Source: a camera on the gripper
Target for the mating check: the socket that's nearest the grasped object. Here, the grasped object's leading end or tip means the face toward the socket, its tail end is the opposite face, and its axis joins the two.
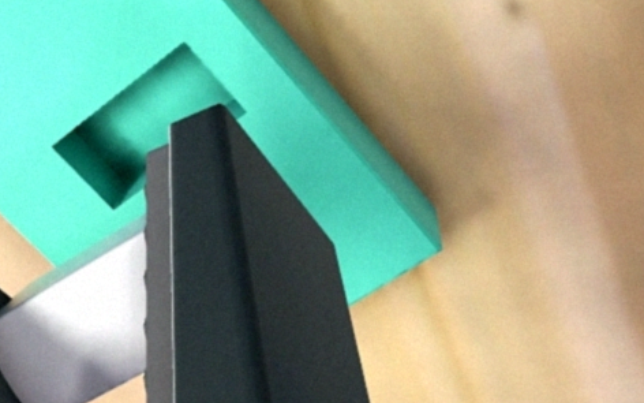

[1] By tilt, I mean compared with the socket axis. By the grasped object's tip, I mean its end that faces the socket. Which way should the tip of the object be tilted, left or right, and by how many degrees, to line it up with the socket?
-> Left, 13.2 degrees
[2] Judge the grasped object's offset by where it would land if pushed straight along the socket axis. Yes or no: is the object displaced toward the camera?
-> Yes
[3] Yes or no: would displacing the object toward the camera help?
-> No
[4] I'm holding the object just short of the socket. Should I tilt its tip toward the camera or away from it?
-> Toward the camera.
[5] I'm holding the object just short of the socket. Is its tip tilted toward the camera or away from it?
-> Away from the camera.
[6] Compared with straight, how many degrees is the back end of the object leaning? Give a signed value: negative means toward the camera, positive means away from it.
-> -9.8°
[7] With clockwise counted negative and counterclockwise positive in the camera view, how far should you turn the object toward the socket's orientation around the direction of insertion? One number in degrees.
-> +4.2°
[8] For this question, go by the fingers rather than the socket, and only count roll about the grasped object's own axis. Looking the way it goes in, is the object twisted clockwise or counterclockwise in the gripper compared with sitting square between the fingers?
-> It's twisted counterclockwise in the gripper.
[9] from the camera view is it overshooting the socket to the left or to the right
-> to the right
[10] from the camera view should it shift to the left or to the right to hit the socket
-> to the left
